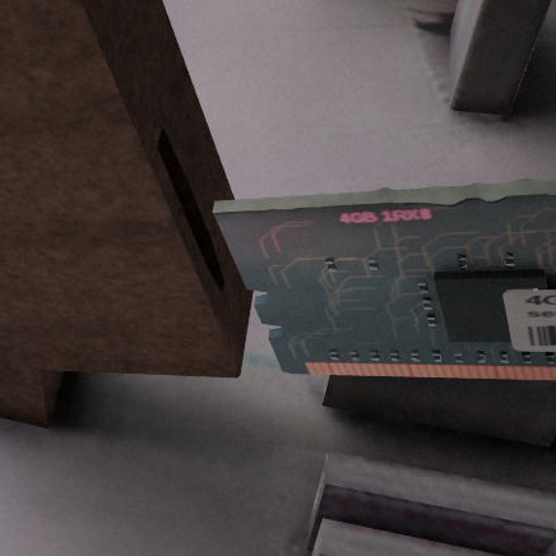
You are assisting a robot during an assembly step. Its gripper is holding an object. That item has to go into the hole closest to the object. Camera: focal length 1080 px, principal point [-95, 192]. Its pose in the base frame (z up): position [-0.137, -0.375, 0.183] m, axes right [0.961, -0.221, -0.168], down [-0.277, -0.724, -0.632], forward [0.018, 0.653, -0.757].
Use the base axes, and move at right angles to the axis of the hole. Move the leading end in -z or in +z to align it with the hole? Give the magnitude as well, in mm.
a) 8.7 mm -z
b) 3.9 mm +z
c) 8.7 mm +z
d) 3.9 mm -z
a

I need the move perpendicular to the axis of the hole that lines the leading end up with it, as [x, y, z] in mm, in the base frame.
[12.1, 15.0, -8.7]

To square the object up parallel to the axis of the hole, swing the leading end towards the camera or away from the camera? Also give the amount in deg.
Towards, 1°

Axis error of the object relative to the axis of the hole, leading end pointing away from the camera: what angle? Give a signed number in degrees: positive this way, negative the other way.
1

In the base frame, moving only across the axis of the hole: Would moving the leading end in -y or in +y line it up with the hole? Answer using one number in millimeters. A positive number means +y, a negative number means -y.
15.0

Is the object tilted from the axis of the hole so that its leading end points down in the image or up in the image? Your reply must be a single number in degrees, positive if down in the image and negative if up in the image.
1

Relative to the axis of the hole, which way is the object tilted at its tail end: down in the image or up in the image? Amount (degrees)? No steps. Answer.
Up, 1°

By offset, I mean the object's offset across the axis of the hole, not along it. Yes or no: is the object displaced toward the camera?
Yes

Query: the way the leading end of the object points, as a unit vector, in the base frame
[-0.82, 0.49, -0.31]

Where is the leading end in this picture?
[251, 294]

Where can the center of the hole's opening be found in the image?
[194, 216]

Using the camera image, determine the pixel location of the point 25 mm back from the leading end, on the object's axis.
[507, 289]

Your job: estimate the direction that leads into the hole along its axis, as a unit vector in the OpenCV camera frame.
[-0.85, 0.05, 0.53]

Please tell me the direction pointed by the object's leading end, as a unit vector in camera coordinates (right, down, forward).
[-0.84, 0.07, 0.54]

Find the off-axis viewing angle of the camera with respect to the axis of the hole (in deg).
73°

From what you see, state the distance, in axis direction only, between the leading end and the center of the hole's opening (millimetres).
11.8 mm

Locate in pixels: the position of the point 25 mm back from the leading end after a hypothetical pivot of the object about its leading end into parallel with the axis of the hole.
[508, 294]

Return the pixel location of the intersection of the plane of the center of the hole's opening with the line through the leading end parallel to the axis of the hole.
[148, 294]
